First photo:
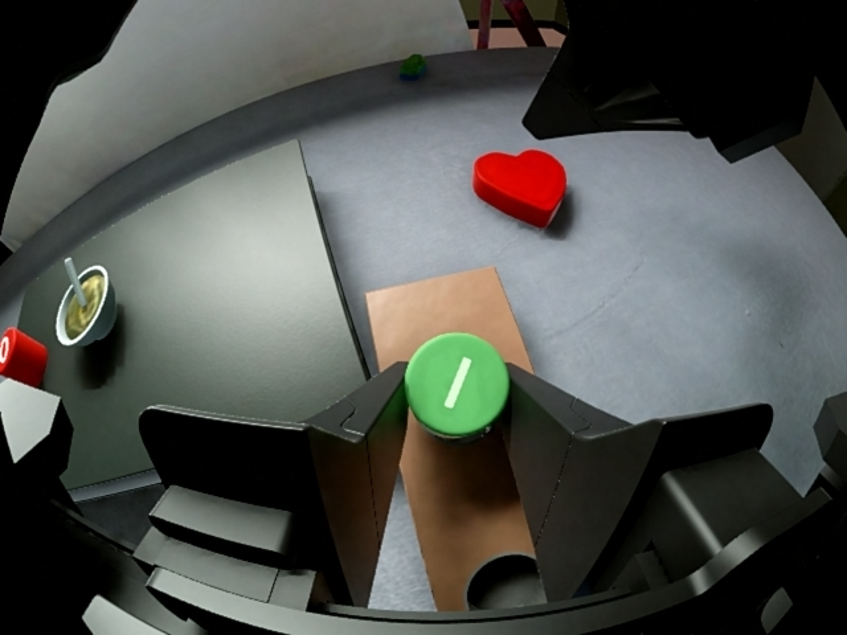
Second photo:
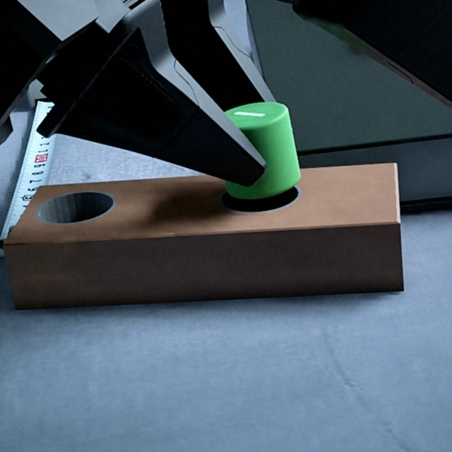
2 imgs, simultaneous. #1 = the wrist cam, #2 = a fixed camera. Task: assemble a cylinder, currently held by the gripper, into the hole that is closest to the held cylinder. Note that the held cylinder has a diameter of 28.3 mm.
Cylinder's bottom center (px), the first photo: [451, 396]
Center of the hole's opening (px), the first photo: [459, 401]
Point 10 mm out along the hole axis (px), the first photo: [461, 395]
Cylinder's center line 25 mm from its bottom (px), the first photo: [457, 384]
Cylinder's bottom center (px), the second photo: [264, 185]
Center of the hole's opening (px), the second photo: [259, 196]
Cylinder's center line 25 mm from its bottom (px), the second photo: [251, 123]
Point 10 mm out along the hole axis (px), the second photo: [257, 171]
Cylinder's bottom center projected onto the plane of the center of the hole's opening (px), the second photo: [264, 193]
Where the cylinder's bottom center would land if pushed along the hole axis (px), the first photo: [450, 399]
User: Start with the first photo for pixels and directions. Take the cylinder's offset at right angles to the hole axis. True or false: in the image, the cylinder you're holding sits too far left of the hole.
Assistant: True
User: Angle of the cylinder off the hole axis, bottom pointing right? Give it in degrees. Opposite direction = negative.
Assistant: 0
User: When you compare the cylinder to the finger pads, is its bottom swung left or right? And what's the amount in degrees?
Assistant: 0 degrees
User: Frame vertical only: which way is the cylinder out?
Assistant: Toward the top
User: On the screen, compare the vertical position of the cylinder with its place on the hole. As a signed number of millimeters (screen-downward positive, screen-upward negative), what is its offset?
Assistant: -1.1 mm
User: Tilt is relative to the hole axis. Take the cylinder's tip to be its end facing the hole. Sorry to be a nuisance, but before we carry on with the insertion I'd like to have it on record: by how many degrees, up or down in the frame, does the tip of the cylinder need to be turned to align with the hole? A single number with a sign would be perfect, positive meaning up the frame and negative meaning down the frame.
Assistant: -5°
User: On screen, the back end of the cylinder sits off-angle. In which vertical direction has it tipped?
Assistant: Down
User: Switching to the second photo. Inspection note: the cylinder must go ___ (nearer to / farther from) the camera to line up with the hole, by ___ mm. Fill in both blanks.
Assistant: Nearer to, 2.3 mm
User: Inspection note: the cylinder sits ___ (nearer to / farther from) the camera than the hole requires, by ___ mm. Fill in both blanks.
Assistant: Farther from, 2.3 mm
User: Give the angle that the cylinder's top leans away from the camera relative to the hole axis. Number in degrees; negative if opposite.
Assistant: 2
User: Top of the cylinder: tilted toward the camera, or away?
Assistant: Away
